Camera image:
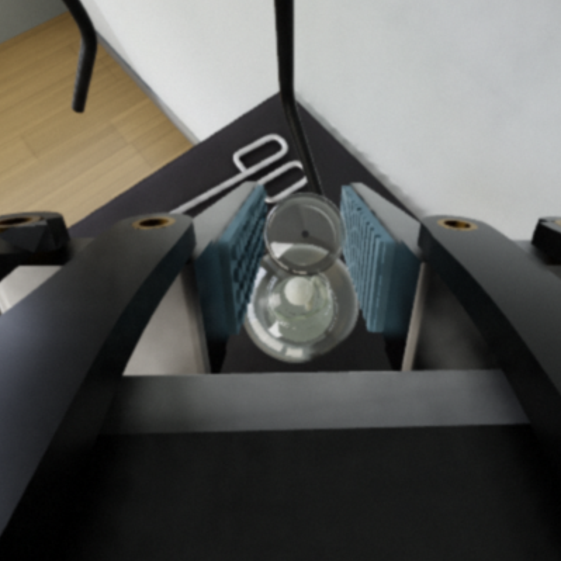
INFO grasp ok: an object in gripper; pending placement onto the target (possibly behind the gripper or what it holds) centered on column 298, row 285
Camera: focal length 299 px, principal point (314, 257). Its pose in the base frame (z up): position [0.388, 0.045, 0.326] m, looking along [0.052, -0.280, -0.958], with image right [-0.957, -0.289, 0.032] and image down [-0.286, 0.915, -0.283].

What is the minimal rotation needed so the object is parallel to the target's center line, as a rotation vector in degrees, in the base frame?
[18, 6, 0]

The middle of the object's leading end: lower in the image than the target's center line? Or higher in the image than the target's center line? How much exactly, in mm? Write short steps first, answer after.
Bottom at (303, 237), target at (298, 285)
Gap along the axis ≈ 55.7 mm
Pushed straight on, it lands at (304, 269)
Its miss has a component of 16.2 px up in the image
Scale that way ≈ 1.65 px/mm
Offset = 16.2 / 1.65 = 9.8 mm
So: 9.8 mm higher

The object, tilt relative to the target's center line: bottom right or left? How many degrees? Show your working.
Bottom at (303, 237)
30 mm back along its center line: (304, 235)
If it were straight, that would be at (303, 205)
The difference has a component of 1.4 px right
At about 3.11 px/mm, that's 1.4 / 3.11 = 0.5 mm
Its top leans asin(0.5 / 30) = 1° that way, so its bottom points left
So: 1° left

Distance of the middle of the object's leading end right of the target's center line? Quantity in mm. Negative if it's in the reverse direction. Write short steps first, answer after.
Bottom at (303, 237), target at (298, 285)
Gap along the axis ≈ 55.7 mm
Pushed straight on, it lands at (304, 269)
Its miss has a component of 5.5 px right
Scale that way ≈ 1.69 px/mm
Offset = 5.5 / 1.69 = 3.3 mm
So: 3.3

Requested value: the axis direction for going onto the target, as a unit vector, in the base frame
[0.00, 0.00, -1.00]

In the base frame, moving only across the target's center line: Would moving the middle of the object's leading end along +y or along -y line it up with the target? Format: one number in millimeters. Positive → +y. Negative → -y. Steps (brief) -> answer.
Move right ≈ -3.3 mm, along [-0.96, -0.29, 0.00]
Move down in the image ≈ 9.8 mm, along [-0.29, 0.96, 0.00]
y: -3.3 × -0.29 + 9.8 × 0.96 = 10.4 mm
So: 10.4

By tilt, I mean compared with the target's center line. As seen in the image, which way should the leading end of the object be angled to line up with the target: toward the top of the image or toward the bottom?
bottom

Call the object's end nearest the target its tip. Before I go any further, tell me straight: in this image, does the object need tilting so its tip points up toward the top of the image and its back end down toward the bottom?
No

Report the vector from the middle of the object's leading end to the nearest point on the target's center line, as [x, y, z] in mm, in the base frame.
[0.3, 10.4, 0.0]
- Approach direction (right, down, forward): [-0.03, 0.28, 0.96]
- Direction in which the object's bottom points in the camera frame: [-0.05, -0.05, 1.00]
